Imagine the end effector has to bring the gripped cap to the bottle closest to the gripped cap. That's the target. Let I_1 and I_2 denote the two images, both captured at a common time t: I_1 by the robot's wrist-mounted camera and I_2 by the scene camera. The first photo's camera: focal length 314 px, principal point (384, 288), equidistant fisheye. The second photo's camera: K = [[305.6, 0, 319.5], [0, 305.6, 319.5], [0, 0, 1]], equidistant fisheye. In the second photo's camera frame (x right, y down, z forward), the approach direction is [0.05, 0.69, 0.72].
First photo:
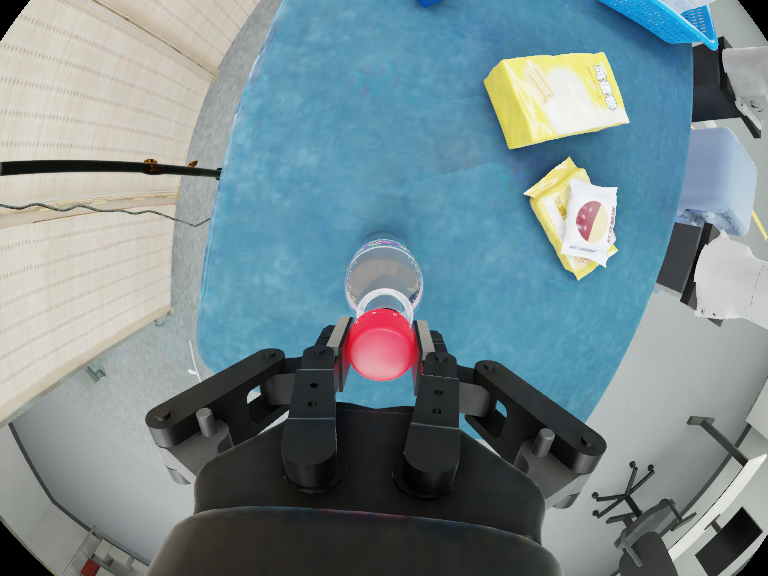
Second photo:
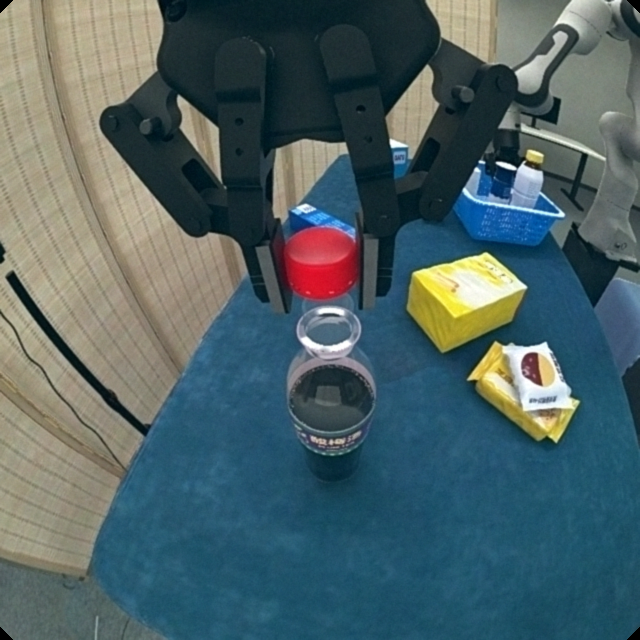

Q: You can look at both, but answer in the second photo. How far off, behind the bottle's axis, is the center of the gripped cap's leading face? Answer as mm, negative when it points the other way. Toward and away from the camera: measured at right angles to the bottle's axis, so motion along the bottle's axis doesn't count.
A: 1.6

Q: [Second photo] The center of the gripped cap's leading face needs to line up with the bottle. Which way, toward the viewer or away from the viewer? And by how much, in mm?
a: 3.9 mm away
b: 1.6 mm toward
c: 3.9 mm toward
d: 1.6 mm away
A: b

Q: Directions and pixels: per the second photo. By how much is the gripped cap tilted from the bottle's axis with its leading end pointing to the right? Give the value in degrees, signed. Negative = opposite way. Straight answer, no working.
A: 1.4

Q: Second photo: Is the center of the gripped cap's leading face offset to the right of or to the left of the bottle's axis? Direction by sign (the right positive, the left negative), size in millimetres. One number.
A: -1.8

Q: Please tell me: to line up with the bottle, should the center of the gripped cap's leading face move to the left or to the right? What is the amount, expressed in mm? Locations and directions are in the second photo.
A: 1.8 mm right

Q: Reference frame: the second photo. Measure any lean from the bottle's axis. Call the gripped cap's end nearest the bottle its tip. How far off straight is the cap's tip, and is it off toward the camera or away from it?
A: 4.2°, away from the camera

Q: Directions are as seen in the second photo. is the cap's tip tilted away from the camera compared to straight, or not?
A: yes
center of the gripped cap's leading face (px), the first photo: (382, 337)
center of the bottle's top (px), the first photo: (385, 326)
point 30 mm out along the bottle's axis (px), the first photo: (386, 353)
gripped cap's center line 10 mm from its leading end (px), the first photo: (381, 348)
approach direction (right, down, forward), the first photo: [-0.01, -0.28, 0.96]
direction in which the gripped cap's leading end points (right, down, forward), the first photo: [0.02, -0.35, 0.94]
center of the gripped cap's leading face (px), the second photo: (322, 275)
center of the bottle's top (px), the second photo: (327, 304)
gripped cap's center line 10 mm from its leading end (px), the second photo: (320, 257)
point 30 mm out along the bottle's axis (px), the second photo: (325, 251)
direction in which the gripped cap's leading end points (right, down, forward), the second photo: [0.07, 0.64, 0.77]
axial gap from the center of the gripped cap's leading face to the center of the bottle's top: 16.4 mm
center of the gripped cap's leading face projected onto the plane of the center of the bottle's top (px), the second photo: (323, 302)
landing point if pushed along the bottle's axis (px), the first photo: (382, 324)
